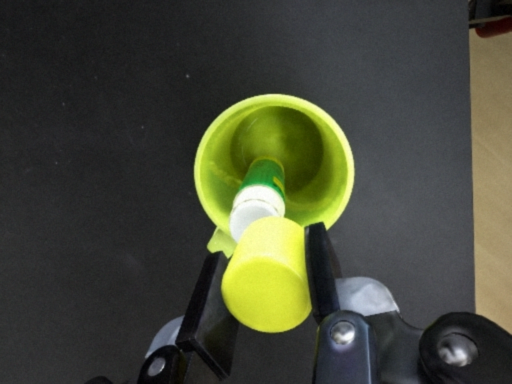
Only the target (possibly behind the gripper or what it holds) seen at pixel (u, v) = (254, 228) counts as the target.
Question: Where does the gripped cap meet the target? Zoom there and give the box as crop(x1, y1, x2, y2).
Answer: crop(190, 160, 350, 320)
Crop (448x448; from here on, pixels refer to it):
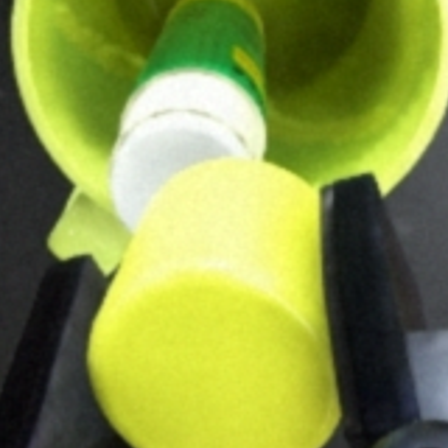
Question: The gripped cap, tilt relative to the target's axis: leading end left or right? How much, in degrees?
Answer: 5° right
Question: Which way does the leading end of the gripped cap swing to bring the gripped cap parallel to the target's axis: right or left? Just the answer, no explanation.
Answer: left
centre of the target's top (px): [180, 191]
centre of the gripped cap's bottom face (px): [239, 252]
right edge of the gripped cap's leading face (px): [343, 272]
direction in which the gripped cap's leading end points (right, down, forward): [0.17, -0.31, 0.93]
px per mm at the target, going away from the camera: 5.3
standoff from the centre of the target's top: 19 mm
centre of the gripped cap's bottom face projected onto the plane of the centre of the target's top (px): [242, 195]
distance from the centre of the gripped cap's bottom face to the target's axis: 11 mm
